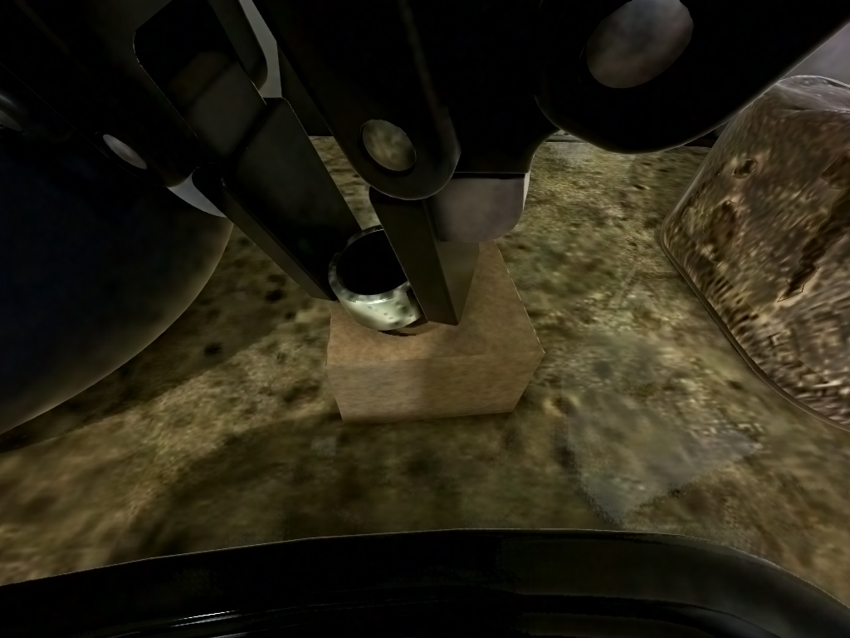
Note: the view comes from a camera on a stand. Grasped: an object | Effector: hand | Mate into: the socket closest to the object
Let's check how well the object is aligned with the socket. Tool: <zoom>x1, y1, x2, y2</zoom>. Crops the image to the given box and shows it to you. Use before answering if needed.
<zoom>290, 140, 540, 390</zoom>
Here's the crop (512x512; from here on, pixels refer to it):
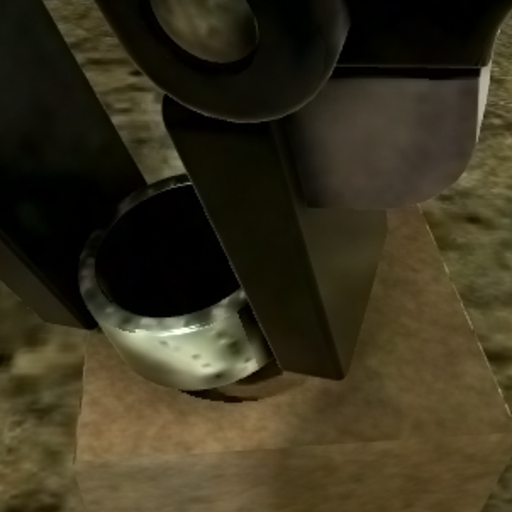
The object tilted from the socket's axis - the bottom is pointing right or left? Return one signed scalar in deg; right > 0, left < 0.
14.0
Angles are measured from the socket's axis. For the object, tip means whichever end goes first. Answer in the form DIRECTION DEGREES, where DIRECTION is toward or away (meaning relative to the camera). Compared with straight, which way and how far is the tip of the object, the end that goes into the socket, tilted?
away 7.3
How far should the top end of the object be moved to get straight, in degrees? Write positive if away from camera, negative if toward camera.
+7.3°
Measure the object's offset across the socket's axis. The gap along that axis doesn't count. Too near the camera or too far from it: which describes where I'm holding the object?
Too near the camera.
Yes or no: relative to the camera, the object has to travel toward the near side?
No
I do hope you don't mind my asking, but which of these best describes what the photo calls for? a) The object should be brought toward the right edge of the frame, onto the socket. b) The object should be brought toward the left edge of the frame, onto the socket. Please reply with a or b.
a
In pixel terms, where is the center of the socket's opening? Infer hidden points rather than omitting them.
(233, 326)
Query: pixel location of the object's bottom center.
(208, 307)
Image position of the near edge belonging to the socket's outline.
(236, 402)
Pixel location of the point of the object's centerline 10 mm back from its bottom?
(183, 249)
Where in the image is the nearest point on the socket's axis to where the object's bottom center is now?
(233, 300)
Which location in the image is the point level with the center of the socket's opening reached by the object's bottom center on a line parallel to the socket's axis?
(209, 333)
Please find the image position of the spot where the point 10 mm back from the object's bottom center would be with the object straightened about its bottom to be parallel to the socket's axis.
(205, 239)
